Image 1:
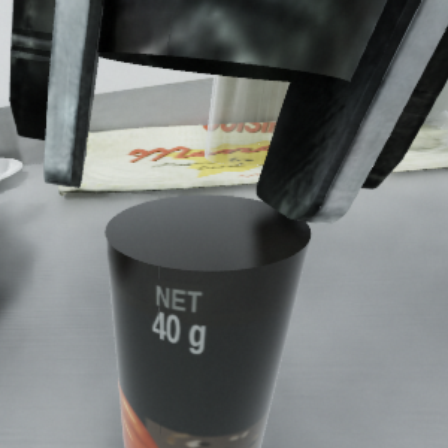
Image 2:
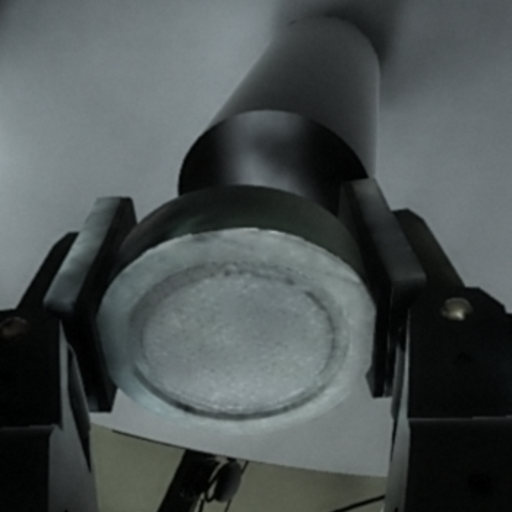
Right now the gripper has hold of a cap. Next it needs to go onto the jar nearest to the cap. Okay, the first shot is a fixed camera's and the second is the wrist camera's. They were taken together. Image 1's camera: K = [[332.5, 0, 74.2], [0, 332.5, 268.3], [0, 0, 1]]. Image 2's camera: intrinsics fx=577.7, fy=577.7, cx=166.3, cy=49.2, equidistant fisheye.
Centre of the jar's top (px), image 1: (198, 224)
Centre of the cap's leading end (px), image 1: (210, 69)
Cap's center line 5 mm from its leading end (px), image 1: (219, 34)
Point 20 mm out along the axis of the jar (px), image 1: (204, 124)
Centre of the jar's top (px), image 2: (272, 204)
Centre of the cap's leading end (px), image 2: (238, 295)
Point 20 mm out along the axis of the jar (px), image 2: (249, 261)
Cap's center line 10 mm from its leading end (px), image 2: (237, 337)
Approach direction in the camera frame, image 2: [0.35, -0.26, 0.90]
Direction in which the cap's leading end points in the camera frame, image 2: [0.12, -0.25, 0.96]
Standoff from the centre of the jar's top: 29 mm
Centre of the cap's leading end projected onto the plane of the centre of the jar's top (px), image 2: (274, 206)
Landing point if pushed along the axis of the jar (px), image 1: (200, 224)
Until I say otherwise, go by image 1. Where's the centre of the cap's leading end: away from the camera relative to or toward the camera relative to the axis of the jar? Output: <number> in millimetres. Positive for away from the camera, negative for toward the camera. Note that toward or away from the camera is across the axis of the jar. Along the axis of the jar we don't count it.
0
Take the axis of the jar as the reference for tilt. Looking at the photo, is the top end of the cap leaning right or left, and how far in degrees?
Right, 13°
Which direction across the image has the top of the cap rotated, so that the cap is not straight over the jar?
Right
